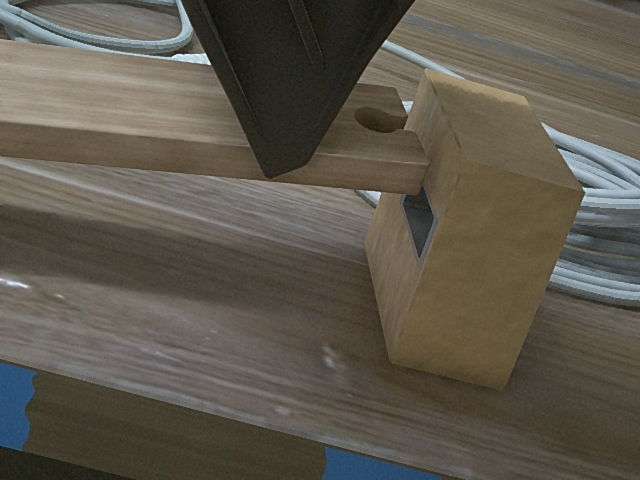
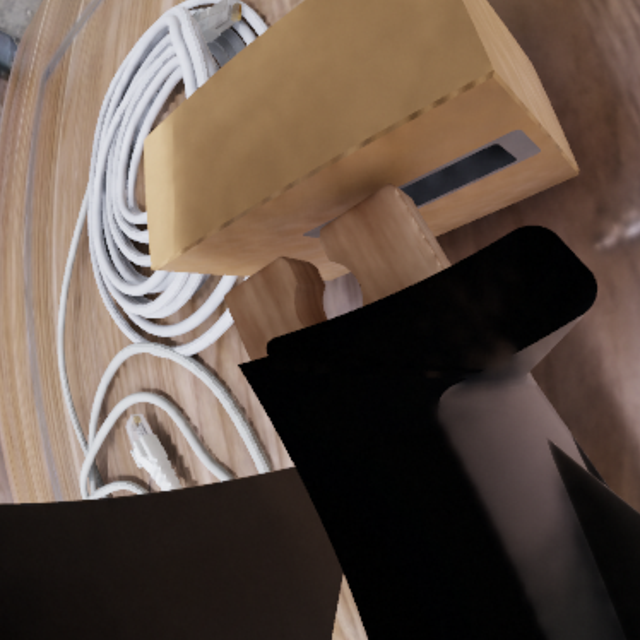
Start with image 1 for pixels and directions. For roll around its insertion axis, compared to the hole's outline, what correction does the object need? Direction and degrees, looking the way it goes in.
Counterclockwise 14°
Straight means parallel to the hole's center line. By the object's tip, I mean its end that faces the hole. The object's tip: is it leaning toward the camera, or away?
away
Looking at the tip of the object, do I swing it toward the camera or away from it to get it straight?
Toward
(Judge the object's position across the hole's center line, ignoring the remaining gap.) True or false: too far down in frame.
False
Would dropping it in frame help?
Yes
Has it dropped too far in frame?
No
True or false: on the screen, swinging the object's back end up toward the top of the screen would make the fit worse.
False
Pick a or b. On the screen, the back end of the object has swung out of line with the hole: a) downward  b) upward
a
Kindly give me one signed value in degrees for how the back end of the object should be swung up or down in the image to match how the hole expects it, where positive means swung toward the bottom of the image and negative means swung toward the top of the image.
-9°
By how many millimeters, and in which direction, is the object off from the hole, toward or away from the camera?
11 mm away from the camera
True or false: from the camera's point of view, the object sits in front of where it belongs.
False
